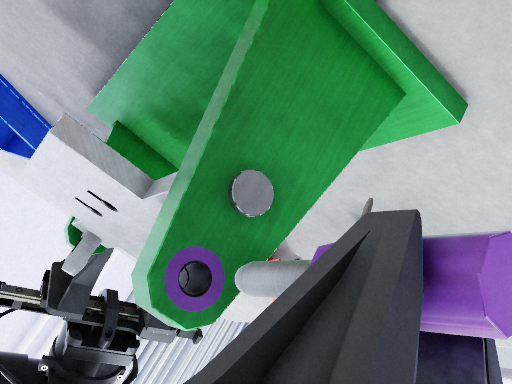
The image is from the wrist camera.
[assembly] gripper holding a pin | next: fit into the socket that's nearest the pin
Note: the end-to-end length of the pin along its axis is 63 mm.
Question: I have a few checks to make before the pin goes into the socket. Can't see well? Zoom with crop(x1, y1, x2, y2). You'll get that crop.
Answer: crop(160, 190, 320, 350)
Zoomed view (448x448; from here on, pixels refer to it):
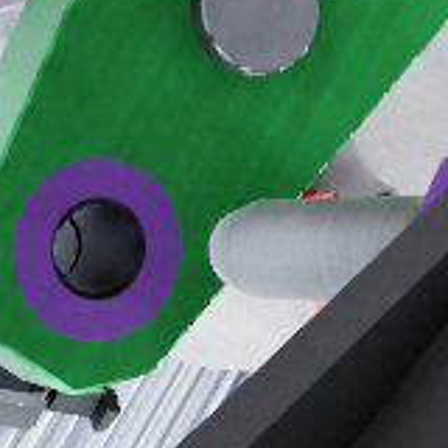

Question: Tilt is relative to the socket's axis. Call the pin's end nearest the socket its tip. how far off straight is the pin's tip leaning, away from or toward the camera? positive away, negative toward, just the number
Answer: -8.3°

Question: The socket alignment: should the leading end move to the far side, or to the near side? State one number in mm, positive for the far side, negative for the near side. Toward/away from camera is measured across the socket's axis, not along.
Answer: -1

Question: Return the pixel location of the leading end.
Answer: (236, 249)

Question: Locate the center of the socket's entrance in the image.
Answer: (98, 248)

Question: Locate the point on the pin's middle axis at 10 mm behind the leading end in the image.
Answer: (311, 250)

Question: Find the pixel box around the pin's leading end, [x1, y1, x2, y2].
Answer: [203, 208, 268, 289]

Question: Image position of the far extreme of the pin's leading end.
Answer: (268, 249)

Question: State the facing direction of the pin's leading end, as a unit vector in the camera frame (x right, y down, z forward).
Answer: [-0.60, 0.12, 0.79]

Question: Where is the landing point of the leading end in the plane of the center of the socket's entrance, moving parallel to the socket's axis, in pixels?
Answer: (103, 245)

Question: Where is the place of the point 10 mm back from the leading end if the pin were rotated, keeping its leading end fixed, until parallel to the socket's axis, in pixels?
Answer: (296, 250)
